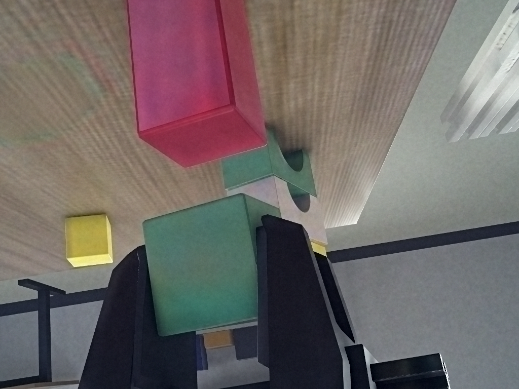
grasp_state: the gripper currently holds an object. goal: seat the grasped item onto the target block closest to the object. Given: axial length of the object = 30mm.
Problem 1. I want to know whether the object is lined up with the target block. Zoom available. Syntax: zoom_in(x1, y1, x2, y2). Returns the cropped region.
zoom_in(40, 89, 340, 389)
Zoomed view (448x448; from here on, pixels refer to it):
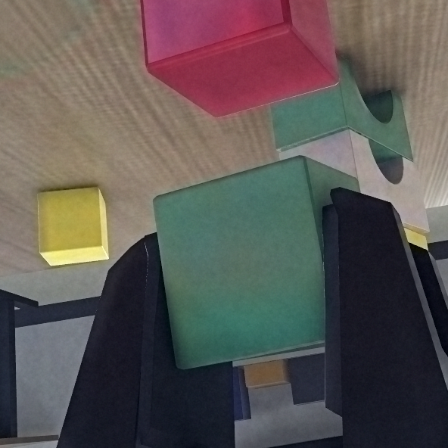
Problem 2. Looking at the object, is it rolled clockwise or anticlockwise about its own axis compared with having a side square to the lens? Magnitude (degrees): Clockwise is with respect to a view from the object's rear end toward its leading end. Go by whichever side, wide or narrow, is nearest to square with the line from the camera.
23 deg anticlockwise
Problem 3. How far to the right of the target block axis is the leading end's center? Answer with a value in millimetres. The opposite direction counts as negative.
-0.4
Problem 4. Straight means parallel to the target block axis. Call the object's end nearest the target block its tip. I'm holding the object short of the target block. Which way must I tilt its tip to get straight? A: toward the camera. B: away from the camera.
B
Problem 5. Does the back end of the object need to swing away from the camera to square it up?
No
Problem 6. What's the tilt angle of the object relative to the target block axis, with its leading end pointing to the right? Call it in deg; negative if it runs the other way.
-3
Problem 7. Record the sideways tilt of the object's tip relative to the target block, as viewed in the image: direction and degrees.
Left, 3°
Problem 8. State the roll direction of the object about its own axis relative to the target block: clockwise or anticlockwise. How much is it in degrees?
3 deg anticlockwise
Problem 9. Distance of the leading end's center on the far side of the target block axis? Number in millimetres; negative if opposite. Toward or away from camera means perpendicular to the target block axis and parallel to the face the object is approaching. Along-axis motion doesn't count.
-0.1
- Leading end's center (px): [260, 185]
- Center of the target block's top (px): [249, 79]
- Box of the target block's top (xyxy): [143, 27, 342, 121]
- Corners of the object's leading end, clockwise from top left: [149, 196], [302, 152], [358, 176], [228, 211]
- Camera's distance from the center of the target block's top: 15.3 cm
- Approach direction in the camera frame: [-0.15, -0.94, 0.32]
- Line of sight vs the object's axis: 78 deg
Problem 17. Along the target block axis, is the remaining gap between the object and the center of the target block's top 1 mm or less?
No
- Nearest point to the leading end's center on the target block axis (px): [262, 185]
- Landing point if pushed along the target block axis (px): [247, 79]
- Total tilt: 5 deg
